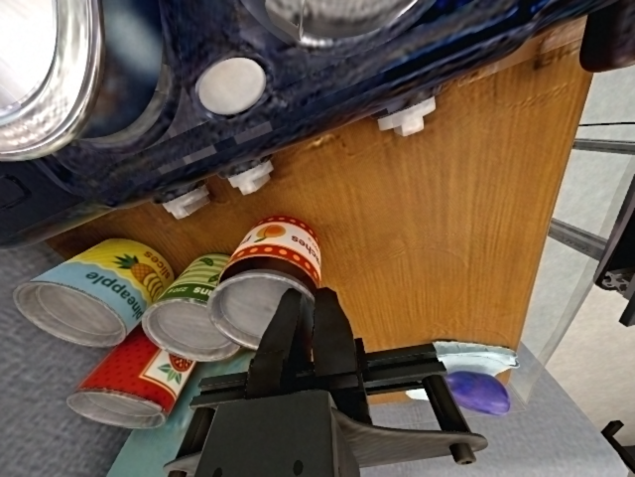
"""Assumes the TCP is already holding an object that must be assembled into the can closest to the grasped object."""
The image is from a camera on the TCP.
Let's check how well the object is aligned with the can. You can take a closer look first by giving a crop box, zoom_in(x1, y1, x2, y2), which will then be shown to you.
zoom_in(160, 210, 350, 400)
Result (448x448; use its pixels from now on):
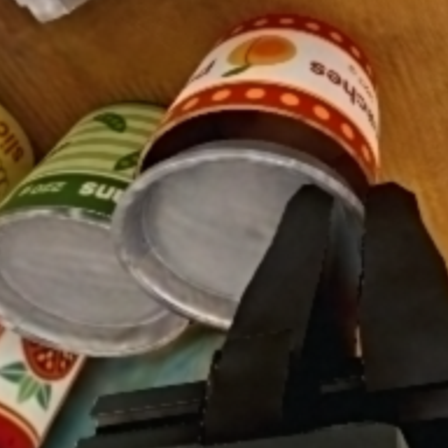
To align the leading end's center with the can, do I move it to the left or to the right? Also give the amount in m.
0.001 m left
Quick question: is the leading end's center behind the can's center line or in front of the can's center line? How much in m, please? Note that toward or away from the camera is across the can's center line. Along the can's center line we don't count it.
0.004 m behind
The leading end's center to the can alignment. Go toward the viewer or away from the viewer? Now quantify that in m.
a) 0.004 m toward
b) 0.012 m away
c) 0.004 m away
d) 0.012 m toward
a
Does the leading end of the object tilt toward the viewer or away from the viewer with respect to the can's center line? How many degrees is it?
0.3 degrees away
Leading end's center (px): (256, 228)
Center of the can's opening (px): (257, 203)
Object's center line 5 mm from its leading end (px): (251, 243)
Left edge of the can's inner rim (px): (139, 174)
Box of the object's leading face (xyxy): [140, 138, 369, 298]
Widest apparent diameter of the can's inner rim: 237 px
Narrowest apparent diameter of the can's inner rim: 165 px
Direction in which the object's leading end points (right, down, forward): [0.01, -0.49, 0.87]
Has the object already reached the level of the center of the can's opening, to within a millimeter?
No
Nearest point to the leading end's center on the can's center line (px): (253, 217)
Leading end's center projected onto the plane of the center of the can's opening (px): (260, 214)
